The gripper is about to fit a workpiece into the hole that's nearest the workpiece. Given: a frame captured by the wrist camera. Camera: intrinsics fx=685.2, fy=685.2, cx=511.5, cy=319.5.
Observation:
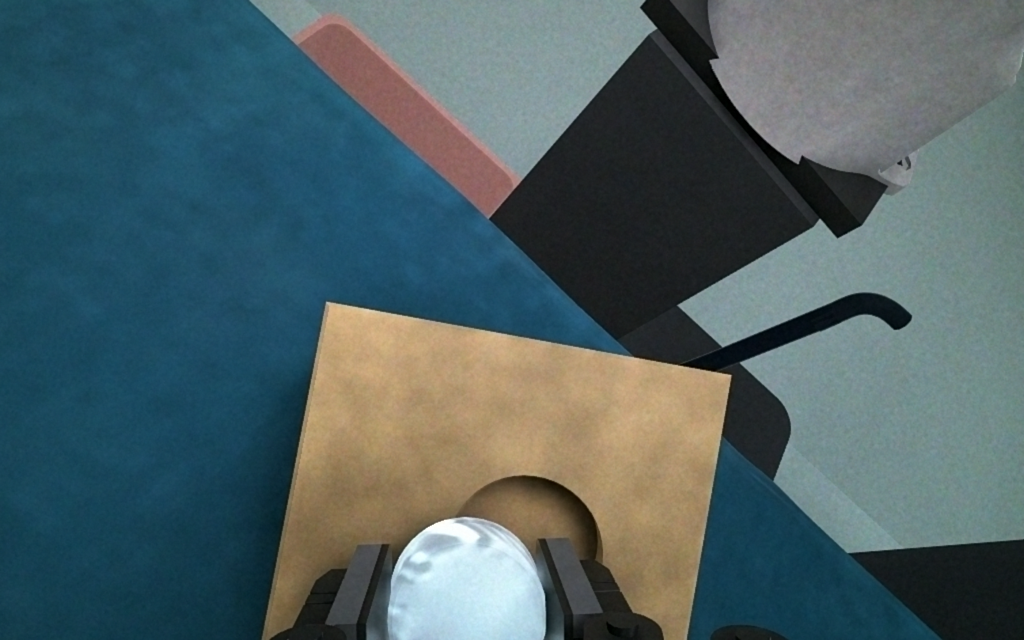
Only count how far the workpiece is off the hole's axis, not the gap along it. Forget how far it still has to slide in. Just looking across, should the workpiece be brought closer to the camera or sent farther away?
closer
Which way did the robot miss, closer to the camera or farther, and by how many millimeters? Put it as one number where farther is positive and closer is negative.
+4.3 mm
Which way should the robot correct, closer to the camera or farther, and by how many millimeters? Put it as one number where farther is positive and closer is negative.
-4.3 mm
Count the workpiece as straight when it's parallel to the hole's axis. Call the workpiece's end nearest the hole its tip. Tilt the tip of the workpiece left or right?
Right
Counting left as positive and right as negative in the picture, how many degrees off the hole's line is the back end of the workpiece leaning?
-4°
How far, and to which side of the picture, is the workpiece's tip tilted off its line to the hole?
4° to the left
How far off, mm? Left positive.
12.9 mm
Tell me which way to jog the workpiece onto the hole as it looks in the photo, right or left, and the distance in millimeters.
Right, 12.9 millimeters
